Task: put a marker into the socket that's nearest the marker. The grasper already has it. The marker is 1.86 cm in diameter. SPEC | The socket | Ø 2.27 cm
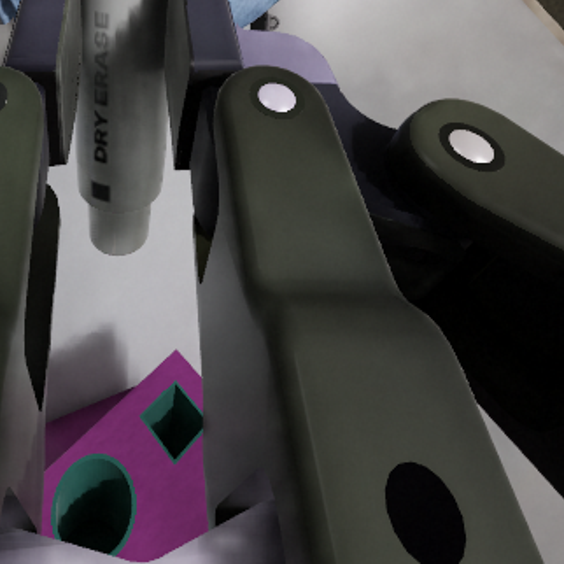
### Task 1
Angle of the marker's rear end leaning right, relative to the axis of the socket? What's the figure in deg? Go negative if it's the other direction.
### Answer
-1
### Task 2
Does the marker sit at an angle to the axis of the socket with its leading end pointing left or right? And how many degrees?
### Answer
Right, 1°
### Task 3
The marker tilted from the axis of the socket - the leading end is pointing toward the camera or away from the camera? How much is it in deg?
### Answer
Toward, 1°
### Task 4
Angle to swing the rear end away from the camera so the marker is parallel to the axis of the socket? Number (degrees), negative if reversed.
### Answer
-1
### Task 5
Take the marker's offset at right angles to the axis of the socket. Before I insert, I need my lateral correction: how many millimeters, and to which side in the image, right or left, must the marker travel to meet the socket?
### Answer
2.7 mm, left
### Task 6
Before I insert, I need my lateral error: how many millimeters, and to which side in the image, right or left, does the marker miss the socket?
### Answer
2.7 mm, right
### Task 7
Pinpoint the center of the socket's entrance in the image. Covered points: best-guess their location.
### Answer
(94, 505)
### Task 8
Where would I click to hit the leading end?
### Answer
(118, 233)
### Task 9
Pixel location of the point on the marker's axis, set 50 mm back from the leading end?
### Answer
(124, 25)
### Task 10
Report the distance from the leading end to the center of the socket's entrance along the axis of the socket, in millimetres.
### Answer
107.7 mm
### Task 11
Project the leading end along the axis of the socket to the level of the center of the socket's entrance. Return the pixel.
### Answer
(103, 507)
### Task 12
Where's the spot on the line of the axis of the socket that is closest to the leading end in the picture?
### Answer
(106, 231)
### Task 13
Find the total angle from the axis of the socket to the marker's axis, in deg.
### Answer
2°
